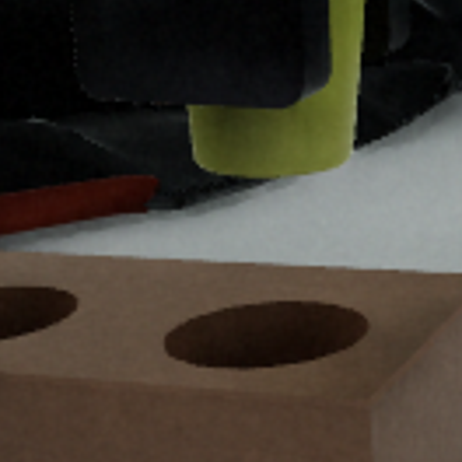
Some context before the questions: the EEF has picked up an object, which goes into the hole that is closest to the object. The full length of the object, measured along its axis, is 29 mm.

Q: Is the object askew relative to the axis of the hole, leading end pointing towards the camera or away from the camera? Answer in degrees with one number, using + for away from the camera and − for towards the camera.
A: 1
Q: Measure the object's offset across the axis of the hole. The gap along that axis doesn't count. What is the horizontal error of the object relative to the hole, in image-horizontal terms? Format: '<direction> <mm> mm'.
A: right 1.9 mm
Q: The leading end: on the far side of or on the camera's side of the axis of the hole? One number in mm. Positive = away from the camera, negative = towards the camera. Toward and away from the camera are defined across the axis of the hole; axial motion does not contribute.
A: 4.5
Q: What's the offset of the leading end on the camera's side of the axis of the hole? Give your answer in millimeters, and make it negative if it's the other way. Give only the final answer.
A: -4.5
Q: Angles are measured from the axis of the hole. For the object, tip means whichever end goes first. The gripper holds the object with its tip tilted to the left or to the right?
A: The tip is tilted to the left.
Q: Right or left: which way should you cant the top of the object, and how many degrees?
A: Left, 3 degrees
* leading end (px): (273, 160)
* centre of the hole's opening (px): (267, 332)
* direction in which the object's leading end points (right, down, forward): [-0.01, 0.97, 0.23]
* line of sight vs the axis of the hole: 71°
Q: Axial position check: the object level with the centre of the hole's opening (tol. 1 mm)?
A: no
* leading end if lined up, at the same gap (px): (254, 171)
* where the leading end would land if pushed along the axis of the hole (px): (285, 316)
